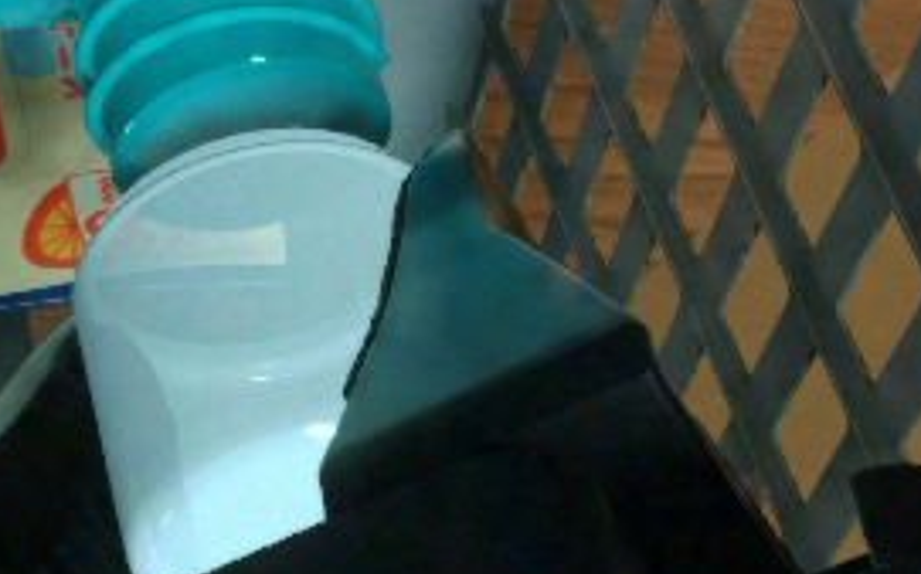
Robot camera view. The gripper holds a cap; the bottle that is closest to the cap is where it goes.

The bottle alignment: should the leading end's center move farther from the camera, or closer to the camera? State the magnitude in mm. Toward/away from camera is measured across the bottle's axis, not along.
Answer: Closer, 0.2 mm
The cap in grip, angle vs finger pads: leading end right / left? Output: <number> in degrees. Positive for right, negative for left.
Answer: 0
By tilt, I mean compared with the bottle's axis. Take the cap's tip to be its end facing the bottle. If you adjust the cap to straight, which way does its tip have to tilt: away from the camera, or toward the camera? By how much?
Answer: Toward the camera, 6 degrees
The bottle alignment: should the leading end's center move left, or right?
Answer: Right
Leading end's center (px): (257, 242)
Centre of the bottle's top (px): (254, 156)
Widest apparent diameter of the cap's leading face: 336 px
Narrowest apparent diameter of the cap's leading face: 206 px
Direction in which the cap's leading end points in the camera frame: [-0.17, -0.79, 0.60]
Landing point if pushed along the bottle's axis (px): (237, 162)
